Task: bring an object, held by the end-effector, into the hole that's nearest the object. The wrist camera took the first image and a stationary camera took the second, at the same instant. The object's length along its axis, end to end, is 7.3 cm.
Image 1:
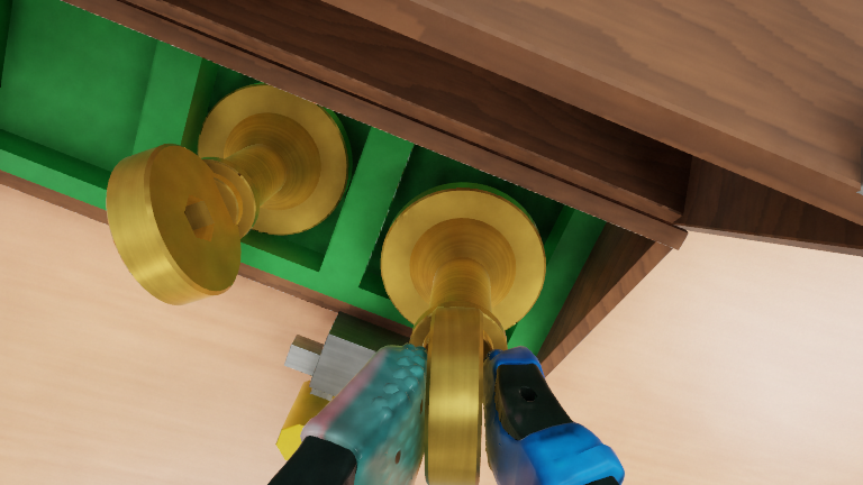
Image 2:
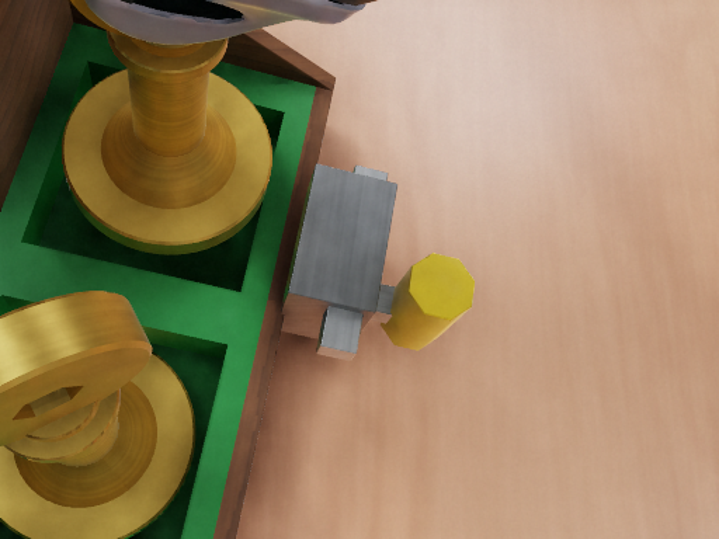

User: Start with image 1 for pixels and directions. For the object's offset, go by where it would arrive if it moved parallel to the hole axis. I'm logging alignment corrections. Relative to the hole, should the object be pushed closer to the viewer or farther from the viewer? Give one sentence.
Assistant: It should be pushed closer to the viewer.
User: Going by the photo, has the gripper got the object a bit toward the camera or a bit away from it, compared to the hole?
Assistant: A bit away from the camera, 1.8 mm.
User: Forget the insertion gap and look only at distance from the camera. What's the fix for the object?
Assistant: Move it toward the camera.
